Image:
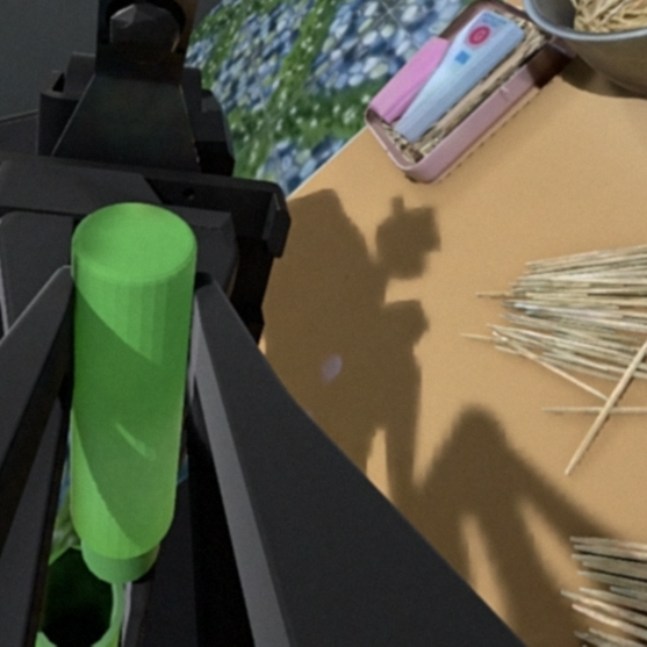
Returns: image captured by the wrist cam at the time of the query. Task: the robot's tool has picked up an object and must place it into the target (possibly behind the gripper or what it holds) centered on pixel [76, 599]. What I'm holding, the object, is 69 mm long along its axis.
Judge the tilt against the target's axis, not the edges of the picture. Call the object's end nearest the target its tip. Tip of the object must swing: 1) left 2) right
1
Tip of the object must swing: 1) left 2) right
1
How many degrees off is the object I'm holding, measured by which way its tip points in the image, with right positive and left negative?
5°
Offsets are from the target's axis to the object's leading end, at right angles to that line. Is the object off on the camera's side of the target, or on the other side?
the other side
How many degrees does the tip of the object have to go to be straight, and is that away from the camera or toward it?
3°, away from the camera
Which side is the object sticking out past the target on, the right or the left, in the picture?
right
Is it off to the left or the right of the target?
right
